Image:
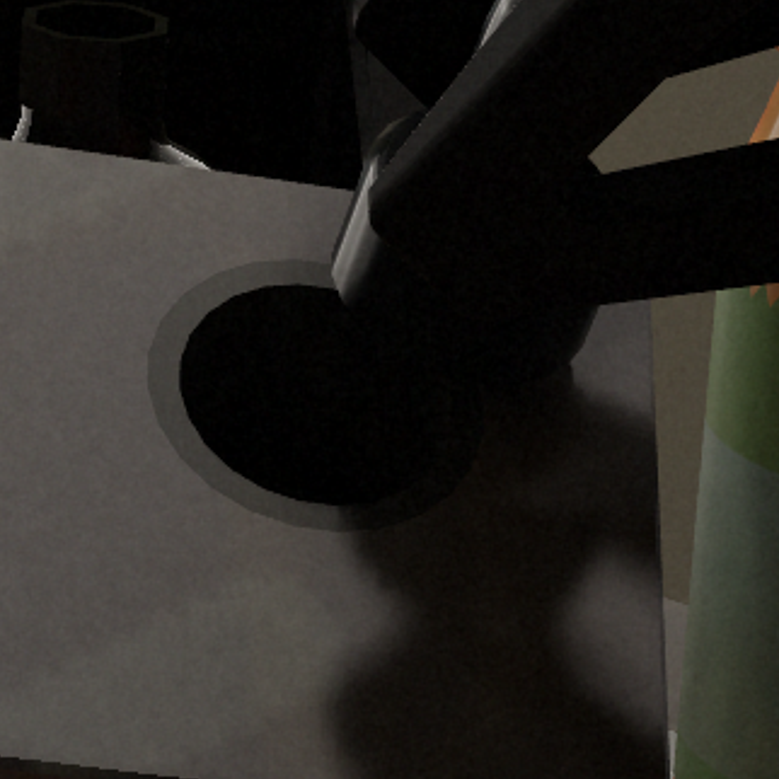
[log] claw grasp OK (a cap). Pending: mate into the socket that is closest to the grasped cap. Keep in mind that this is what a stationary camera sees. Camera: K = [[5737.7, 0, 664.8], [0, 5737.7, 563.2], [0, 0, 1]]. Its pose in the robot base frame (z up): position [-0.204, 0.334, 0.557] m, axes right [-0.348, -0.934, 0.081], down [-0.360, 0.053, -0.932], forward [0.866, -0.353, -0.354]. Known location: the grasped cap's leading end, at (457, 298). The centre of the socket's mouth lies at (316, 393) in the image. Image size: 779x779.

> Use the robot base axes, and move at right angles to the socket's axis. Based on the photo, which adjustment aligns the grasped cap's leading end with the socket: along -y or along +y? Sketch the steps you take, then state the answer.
Move right ≈ -8.2 mm, along [-0.40, -0.88, -0.26]
Move to the far side ≈ -10.7 mm, along [0.74, -0.47, 0.48]
y: -8.2 × -0.88 + -10.7 × -0.47 = 12.2 mm
Answer: +y
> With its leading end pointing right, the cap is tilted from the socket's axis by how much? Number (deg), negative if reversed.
-1
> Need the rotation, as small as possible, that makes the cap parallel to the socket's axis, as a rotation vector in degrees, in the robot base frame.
[-4, -7, -3]
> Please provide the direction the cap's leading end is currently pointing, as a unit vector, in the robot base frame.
[0.43, 0.09, -0.90]
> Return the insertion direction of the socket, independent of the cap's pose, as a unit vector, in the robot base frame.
[0.54, 0.00, -0.84]
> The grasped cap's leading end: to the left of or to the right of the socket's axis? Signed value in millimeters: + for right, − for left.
8.2
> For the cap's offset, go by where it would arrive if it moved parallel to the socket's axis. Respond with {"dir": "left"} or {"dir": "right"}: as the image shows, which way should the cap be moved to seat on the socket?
{"dir": "left"}
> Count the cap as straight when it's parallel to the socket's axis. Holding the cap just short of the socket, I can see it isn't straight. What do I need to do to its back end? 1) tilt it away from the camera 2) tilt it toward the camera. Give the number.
2
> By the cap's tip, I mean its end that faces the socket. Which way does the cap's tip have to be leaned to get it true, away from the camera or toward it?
Away
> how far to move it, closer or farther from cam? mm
closer, 10.7 mm
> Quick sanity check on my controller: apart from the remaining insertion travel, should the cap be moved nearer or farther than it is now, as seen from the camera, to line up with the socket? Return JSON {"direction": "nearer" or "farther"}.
{"direction": "nearer"}
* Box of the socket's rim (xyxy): [179, 284, 452, 505]
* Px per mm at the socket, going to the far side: 9.4
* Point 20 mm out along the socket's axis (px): (370, 237)
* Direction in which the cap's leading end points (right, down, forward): [-0.31, 0.69, 0.66]
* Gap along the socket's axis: 4.7 mm
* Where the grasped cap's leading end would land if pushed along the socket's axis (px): (444, 334)
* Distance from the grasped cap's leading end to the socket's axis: 13.5 mm
